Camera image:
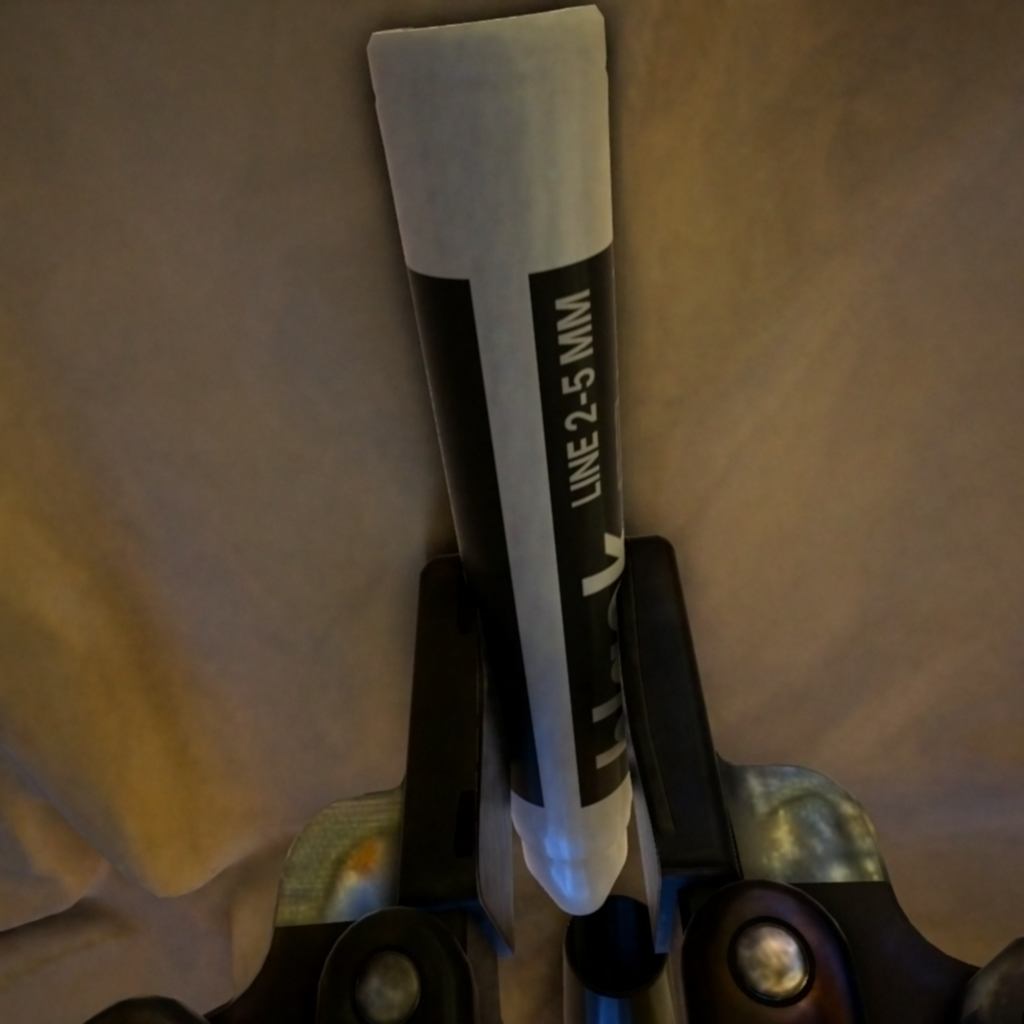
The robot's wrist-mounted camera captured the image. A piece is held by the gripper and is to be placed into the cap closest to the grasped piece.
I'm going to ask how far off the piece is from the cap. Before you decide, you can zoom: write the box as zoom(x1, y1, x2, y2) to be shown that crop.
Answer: zoom(310, 590, 710, 990)
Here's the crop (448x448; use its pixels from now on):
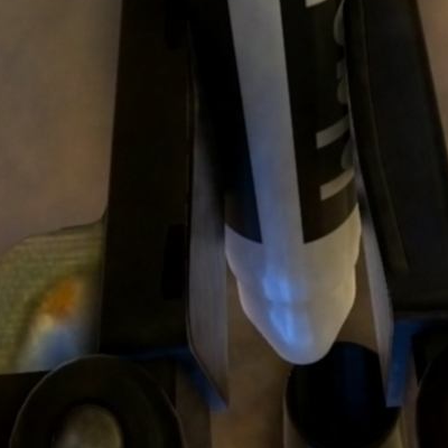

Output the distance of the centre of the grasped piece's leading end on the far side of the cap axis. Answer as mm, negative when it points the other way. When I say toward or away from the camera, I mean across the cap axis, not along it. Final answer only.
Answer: 1.7

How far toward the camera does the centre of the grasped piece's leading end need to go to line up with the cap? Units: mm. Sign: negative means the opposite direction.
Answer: 1.7

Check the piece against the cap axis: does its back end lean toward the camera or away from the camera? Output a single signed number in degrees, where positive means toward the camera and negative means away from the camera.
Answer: 0.6

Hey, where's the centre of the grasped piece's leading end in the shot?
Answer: [302, 334]

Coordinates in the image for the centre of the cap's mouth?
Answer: [342, 393]

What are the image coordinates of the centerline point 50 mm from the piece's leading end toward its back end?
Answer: [269, 38]

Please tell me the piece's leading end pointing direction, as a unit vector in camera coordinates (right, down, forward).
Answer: [0.11, 0.84, 0.53]

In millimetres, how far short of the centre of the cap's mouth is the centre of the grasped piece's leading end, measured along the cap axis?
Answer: 11.0 mm

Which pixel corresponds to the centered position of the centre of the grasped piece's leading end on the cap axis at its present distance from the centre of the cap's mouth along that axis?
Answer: [338, 344]

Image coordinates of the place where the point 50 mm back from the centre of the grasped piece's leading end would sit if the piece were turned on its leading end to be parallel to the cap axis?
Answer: [266, 35]
